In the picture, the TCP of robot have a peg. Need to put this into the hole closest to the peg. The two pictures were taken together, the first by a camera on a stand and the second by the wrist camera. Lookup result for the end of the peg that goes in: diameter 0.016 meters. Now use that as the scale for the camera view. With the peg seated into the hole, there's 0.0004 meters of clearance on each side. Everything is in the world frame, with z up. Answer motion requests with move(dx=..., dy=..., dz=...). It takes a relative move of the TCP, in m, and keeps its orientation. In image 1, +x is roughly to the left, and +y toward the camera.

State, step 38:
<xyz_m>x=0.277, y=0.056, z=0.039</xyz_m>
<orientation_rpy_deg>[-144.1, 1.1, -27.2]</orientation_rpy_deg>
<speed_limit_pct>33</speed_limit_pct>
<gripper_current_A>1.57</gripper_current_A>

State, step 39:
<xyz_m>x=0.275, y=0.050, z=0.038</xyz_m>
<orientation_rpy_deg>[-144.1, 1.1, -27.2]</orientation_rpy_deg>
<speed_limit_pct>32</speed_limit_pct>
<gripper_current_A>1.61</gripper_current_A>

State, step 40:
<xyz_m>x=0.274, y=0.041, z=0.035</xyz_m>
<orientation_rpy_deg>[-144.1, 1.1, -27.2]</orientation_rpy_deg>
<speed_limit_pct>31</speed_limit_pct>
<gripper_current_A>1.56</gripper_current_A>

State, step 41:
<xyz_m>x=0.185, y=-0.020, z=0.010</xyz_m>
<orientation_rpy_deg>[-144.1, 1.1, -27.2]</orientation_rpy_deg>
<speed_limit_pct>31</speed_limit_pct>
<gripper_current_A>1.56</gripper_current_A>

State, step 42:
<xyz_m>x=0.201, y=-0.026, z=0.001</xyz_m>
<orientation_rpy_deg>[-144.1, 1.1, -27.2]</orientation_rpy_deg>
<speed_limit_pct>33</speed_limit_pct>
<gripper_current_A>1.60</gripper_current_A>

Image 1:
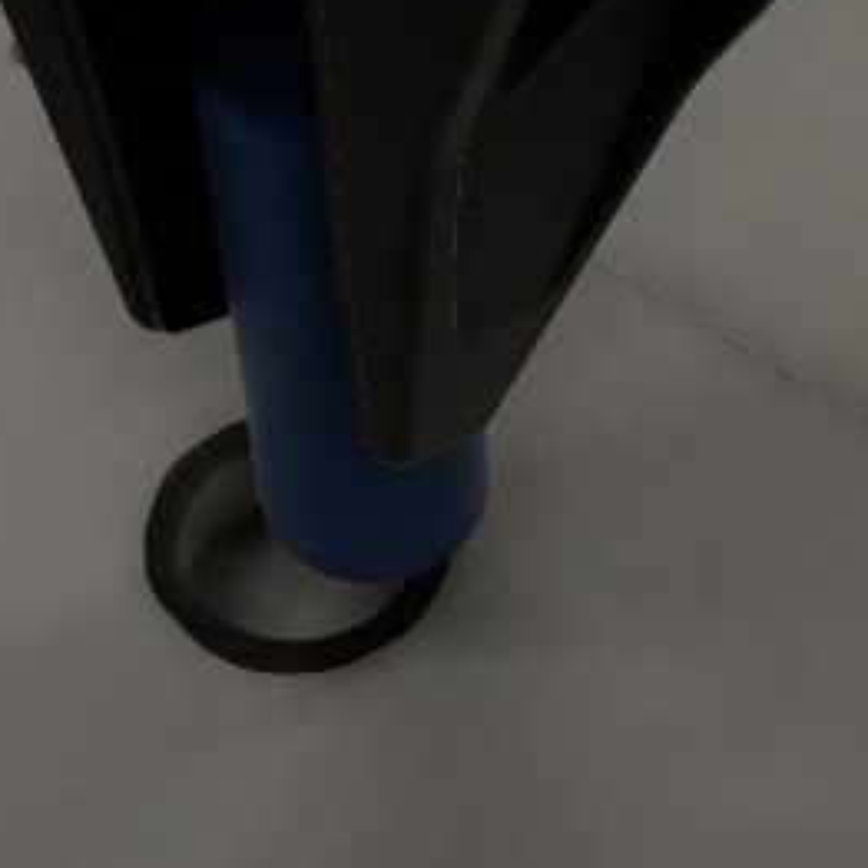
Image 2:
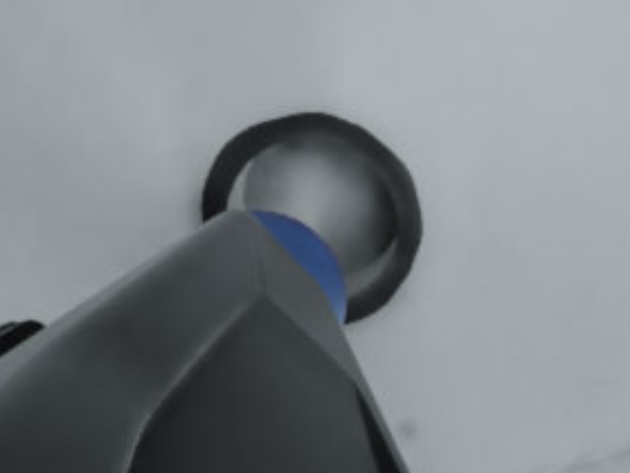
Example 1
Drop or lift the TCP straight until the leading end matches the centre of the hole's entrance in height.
move(dx=0.000, dy=0.000, dz=-0.008)
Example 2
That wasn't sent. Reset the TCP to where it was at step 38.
move(dx=0.076, dy=0.082, dz=0.038)
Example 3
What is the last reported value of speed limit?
33%
